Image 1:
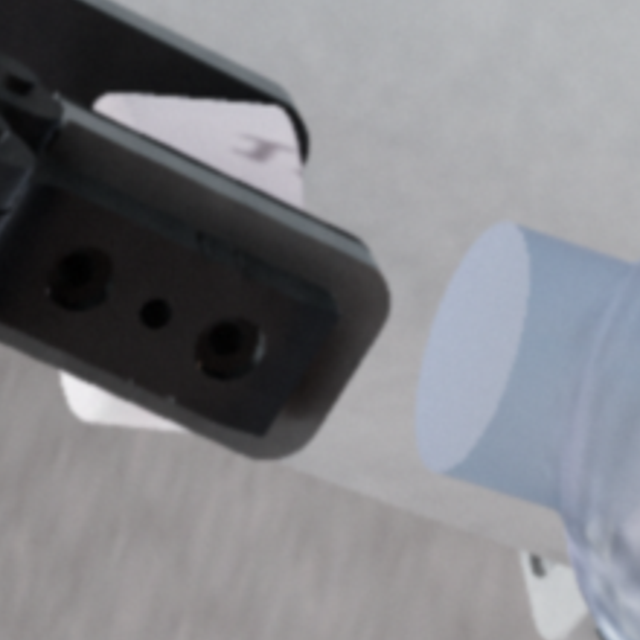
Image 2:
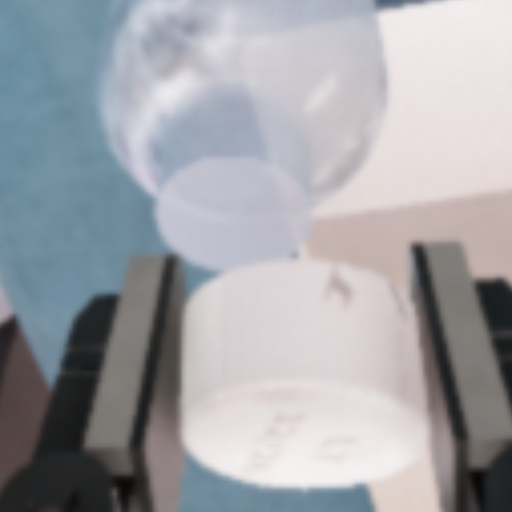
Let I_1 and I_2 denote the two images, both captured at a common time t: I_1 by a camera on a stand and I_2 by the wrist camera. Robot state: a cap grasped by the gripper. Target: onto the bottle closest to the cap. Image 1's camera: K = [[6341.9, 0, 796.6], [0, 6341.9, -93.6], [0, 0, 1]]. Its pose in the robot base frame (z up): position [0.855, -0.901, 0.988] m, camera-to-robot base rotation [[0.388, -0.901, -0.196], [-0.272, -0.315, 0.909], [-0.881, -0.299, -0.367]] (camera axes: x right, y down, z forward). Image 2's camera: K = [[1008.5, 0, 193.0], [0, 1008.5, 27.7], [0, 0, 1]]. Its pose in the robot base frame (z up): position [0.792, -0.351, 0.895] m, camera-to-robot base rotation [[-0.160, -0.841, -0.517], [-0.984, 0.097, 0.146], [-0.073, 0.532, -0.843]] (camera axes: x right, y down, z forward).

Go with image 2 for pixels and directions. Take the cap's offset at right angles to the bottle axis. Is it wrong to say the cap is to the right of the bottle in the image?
No

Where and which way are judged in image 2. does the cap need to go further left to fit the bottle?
yes

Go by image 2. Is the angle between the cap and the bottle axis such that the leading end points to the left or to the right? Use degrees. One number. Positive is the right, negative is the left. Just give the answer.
-1

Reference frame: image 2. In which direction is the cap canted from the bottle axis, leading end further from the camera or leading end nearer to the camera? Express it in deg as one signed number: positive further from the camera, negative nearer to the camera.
-13

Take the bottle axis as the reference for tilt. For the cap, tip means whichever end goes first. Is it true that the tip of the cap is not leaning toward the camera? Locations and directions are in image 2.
No

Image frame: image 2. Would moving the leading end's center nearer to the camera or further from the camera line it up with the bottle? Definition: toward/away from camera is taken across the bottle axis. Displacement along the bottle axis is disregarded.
Further

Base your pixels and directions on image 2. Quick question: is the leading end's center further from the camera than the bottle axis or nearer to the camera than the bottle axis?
Nearer
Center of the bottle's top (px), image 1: (471, 345)
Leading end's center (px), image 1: (264, 271)
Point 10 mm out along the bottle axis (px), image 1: (380, 318)
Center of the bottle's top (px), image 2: (233, 216)
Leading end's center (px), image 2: (298, 320)
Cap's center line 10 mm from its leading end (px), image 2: (301, 389)
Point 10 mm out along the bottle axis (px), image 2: (230, 260)
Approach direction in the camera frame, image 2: [0.07, -0.53, 0.84]
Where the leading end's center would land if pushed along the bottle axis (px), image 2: (296, 191)
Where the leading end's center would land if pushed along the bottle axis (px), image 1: (513, 347)

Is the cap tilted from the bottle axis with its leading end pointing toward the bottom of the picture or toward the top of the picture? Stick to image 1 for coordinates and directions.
Up

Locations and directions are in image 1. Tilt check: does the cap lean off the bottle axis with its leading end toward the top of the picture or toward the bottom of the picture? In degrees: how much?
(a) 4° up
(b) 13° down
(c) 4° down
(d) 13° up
d
